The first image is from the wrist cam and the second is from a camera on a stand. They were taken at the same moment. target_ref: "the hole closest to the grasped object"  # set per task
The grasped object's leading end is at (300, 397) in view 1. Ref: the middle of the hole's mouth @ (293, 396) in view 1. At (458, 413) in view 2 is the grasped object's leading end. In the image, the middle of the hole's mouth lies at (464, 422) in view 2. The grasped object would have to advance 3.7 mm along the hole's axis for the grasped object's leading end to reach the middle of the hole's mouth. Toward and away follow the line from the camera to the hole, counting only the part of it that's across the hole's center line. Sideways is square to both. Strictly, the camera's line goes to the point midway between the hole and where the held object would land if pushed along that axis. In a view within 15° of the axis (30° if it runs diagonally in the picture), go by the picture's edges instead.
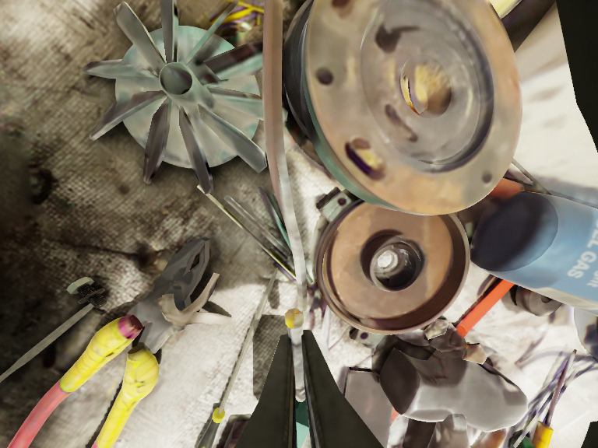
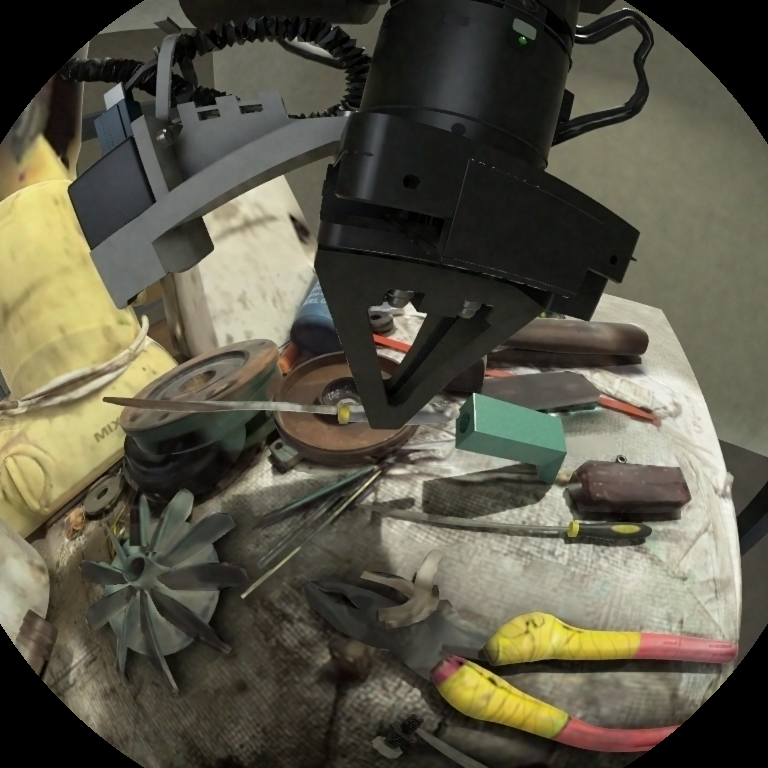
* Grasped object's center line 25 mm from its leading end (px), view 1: (298, 364)
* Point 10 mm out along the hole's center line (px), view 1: (296, 386)
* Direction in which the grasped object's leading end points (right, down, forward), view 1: [0.06, 0.94, 0.34]
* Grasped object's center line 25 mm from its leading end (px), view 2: (407, 413)
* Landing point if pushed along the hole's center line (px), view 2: (465, 415)
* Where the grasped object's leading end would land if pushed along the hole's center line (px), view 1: (299, 401)

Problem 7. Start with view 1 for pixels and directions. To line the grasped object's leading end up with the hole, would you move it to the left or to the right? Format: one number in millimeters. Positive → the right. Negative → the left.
-3.7

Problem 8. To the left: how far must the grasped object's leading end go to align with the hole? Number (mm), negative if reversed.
3.7

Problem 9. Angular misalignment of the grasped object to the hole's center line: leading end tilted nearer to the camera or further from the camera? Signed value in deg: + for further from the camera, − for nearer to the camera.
-1

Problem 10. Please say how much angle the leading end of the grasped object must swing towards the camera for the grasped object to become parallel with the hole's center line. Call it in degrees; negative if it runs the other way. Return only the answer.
-1

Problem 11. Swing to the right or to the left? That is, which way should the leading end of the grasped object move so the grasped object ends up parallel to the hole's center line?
Left

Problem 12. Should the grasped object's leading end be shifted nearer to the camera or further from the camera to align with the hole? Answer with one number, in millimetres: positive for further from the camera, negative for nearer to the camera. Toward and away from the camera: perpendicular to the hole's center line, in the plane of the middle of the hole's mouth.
0.4

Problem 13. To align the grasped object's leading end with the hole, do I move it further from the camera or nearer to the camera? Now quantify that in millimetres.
0.4 mm further

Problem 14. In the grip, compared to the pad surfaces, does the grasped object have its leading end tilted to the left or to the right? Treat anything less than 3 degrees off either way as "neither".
neither

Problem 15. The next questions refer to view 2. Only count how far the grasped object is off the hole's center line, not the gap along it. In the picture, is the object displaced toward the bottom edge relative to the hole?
No

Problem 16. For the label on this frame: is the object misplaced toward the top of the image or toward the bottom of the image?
Top

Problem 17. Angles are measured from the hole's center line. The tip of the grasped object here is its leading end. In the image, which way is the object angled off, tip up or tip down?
Tip up

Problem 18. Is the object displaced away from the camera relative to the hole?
Yes
